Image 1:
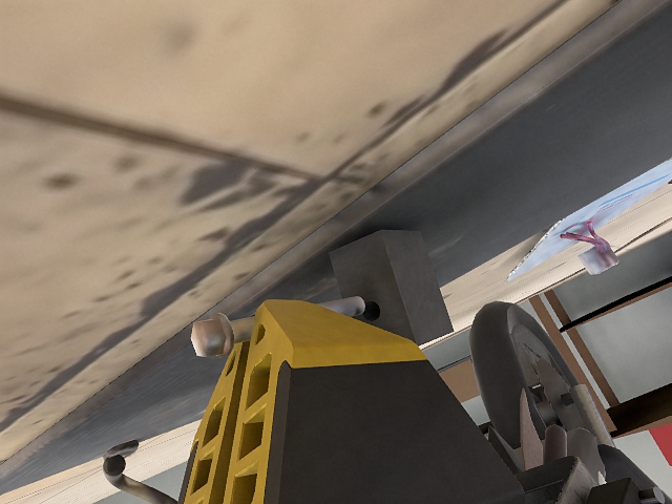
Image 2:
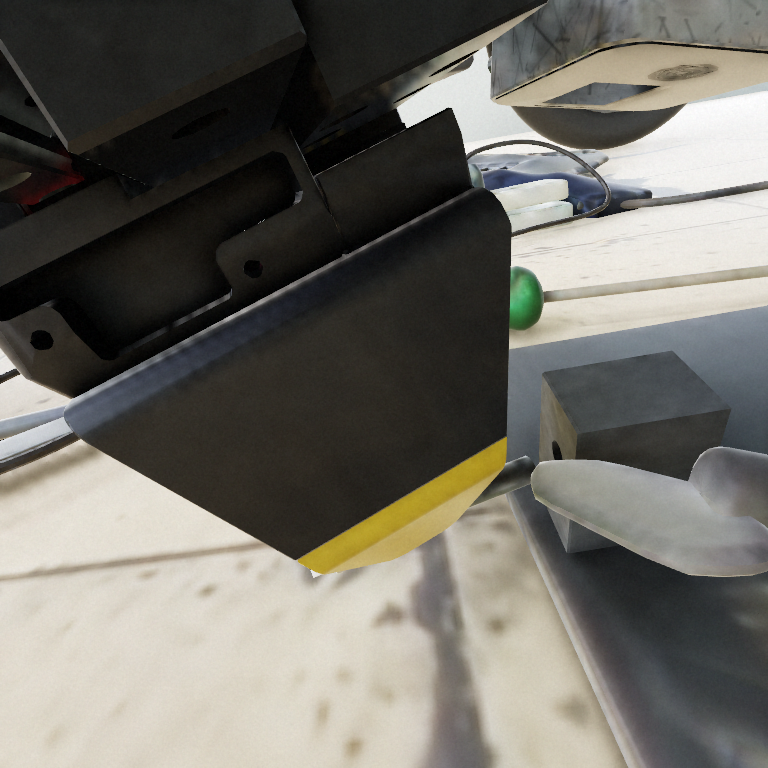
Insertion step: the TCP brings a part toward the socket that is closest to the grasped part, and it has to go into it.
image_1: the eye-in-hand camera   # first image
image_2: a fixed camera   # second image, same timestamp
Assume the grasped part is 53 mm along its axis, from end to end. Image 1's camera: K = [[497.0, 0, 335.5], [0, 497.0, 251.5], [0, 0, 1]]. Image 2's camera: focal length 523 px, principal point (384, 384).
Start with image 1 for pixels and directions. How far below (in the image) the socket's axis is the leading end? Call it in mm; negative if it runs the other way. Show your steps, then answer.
Leading end at (357, 305), socket at (370, 311)
Gap along the axis ≈ 6.0 mm
Pushed straight in, it lands at (367, 303)
Its miss has a component of 8.2 px up in the image
Scale that way ≈ 3.17 px/mm
Offset = 8.2 / 3.17 = 2.6 mm
Answer: -2.6

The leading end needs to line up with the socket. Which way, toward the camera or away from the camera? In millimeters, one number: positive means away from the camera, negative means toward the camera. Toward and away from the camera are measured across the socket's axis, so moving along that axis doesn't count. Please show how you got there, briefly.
Image 1: leading end at (357, 305), socket at (370, 311)
Image 2: leading end at (531, 468), socket at (557, 454)
Let g be the gap along the axis, d the offset away from image 1's camera, and s the offset downward in image 1
s ≈ -2.6 mm
In image 1 it looks 3.5 mm out along the axis: 0.52 g + 0.85 d + 0.01 s = 3.5
In image 2 it looks 6.2 mm out along the axis: 0.96 g - 0.17 d - 0.21 s = 6.2
Solving: g = 6.0 mm, d = 0.5 mm
Answer: -0.5

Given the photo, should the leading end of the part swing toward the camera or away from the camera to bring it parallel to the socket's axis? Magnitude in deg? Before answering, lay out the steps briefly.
If it were straight, the part would be seen about 33° from end-on
It's seen about 47° from end-on
Its rear end leans 47 - 33 = 14° away from the camera, so its leading end points toward the camera
Answer: away, 14 deg

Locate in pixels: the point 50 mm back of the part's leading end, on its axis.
(210, 337)

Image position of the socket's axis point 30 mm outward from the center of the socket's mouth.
(314, 324)

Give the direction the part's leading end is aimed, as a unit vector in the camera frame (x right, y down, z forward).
[0.74, -0.08, 0.67]

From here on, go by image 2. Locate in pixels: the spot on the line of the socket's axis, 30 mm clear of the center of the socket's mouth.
(424, 476)

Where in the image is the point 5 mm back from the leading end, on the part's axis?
(511, 476)

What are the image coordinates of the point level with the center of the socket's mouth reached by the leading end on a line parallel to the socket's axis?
(557, 464)

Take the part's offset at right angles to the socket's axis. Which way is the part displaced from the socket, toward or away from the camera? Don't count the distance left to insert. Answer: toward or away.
away
